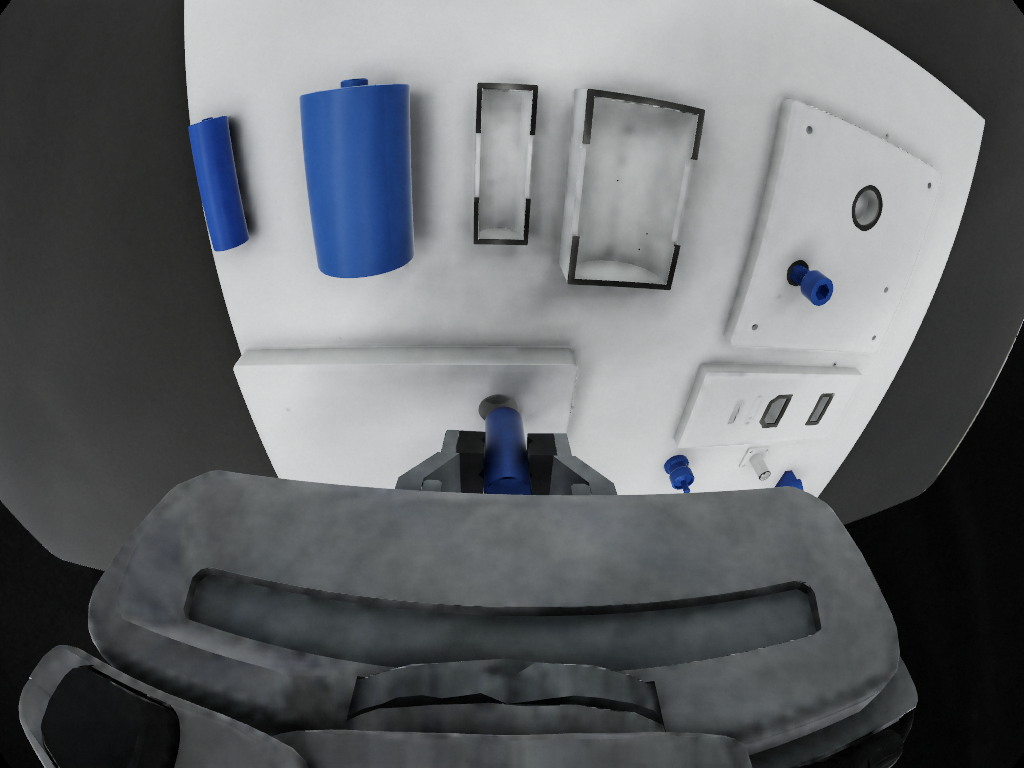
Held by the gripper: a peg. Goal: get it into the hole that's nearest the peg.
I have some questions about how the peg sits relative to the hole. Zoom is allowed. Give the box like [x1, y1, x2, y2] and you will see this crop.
[390, 330, 610, 550]
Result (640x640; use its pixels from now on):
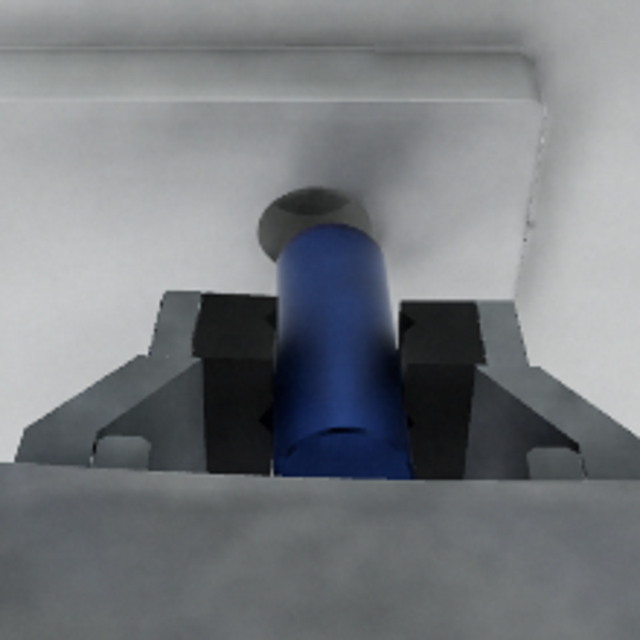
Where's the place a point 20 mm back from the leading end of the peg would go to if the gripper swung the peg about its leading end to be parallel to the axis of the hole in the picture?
(338, 369)
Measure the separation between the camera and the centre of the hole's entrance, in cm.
18.7 cm
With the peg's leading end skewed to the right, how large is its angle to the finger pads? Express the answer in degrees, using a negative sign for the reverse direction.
-2.0
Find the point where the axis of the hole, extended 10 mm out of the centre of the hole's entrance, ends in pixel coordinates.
(317, 278)
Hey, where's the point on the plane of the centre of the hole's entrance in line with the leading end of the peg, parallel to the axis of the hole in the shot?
(330, 251)
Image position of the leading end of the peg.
(331, 269)
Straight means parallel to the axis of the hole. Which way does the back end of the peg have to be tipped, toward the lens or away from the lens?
Away from the lens
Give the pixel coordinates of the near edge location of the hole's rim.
(312, 188)
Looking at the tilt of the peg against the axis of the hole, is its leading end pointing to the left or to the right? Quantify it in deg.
0.6 degrees right
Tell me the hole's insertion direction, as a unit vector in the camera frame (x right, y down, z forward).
[-0.06, -0.61, 0.79]
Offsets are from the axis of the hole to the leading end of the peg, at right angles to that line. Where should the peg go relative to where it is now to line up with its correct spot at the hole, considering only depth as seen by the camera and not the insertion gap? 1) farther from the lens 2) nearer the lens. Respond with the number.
2
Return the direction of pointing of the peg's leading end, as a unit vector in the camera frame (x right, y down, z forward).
[-0.04, -0.42, 0.91]
